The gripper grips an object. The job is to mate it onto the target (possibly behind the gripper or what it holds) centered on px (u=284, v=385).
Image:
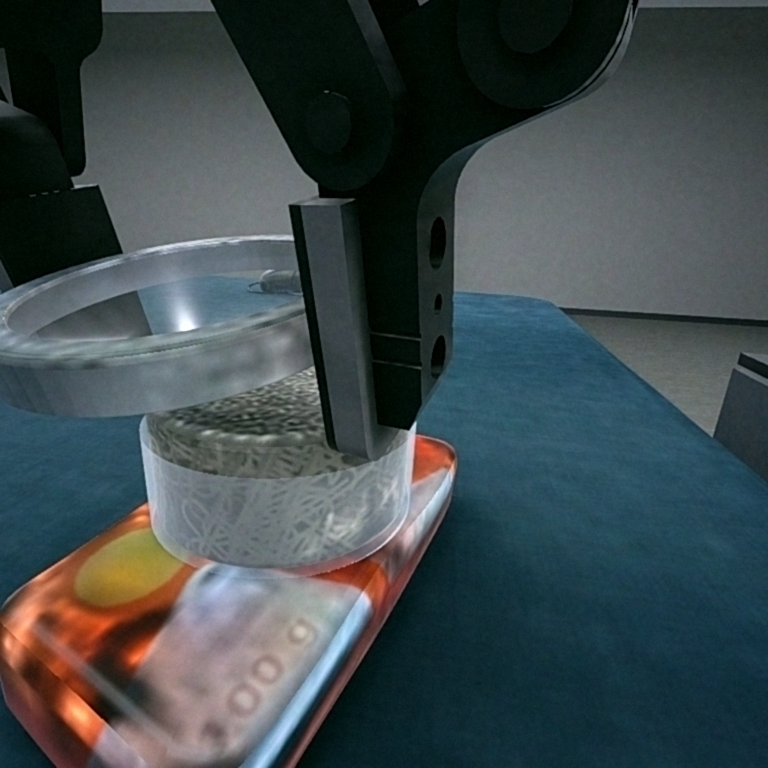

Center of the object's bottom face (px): [201, 319]
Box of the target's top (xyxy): [145, 353, 409, 439]
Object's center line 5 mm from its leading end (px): [194, 292]
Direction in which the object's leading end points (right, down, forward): [0.07, 0.86, 0.50]
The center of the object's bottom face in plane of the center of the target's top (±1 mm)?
No
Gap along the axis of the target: 17.2 mm
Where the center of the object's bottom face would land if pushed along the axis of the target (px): [209, 409]
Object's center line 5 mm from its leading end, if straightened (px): [199, 291]
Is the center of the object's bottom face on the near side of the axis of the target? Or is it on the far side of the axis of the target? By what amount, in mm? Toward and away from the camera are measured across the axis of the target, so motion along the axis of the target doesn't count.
Near side, 11.6 mm
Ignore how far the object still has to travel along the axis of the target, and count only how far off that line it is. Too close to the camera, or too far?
Too close.
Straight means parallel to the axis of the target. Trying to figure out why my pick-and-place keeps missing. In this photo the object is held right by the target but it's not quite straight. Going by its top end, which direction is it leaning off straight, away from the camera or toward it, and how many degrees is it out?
Toward the camera, 9°
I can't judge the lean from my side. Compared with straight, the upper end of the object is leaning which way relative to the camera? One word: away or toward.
toward
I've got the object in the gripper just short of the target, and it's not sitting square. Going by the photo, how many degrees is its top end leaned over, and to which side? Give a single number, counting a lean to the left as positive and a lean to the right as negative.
9°
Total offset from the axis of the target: 19.1 mm
